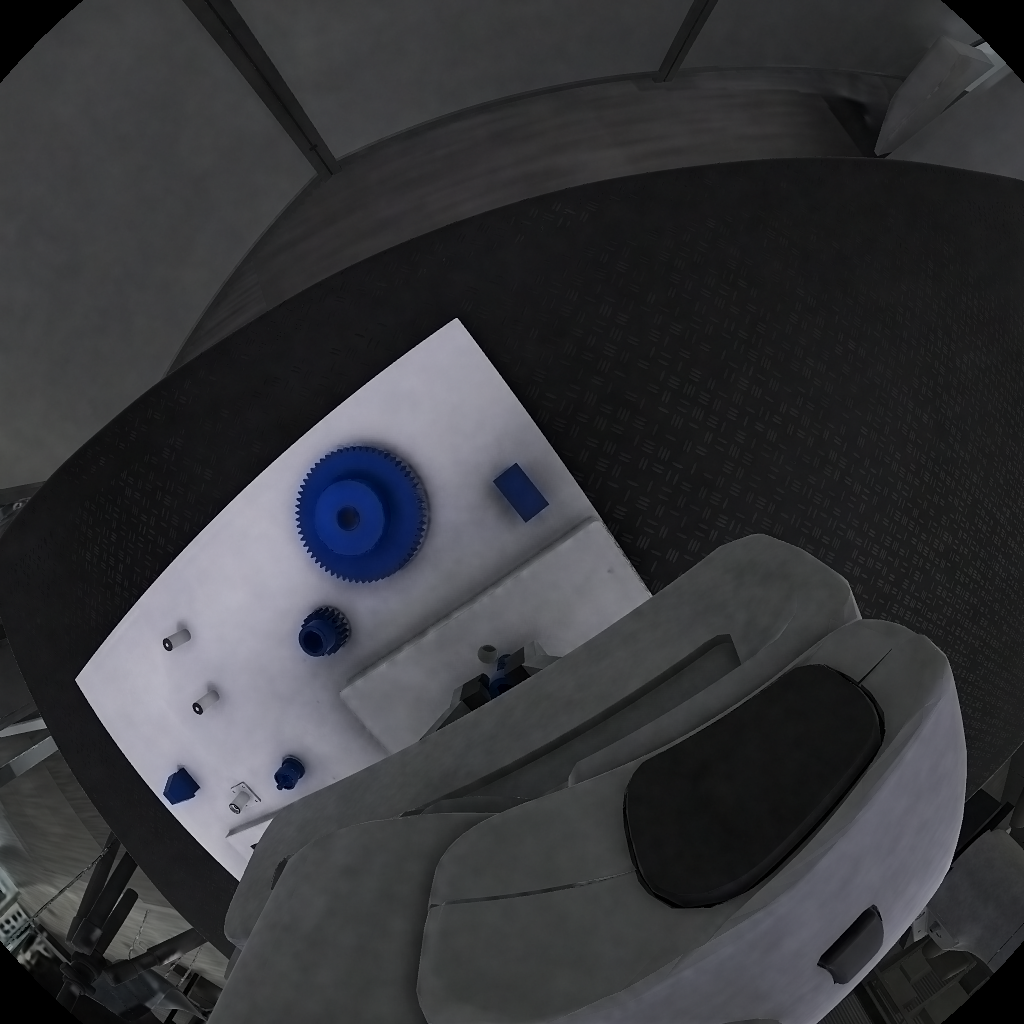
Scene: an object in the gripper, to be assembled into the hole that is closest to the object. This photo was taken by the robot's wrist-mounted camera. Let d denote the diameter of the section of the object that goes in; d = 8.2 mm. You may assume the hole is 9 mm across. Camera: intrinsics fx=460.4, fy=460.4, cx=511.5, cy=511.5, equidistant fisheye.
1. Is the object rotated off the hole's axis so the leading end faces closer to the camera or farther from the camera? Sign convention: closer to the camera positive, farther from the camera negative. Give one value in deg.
1
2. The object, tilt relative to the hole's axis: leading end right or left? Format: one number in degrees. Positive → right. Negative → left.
1
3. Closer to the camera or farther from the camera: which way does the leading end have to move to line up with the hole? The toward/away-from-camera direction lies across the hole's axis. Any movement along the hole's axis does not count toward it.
closer
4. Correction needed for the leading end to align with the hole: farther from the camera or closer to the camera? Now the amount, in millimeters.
1.6 mm closer
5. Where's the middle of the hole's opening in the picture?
(487, 654)
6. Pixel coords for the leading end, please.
(507, 661)
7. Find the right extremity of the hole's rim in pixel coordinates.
(497, 655)
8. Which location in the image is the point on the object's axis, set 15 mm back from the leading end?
(505, 677)
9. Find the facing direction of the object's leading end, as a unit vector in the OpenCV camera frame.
[0.02, -0.11, 0.99]
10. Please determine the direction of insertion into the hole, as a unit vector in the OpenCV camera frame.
[0.01, -0.09, 1.00]
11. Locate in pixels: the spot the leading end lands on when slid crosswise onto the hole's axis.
(487, 656)
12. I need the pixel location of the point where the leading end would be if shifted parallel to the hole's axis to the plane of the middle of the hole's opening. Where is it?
(507, 659)
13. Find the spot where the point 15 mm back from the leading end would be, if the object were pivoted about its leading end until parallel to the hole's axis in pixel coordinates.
(506, 676)
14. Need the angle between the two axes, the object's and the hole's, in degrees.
1
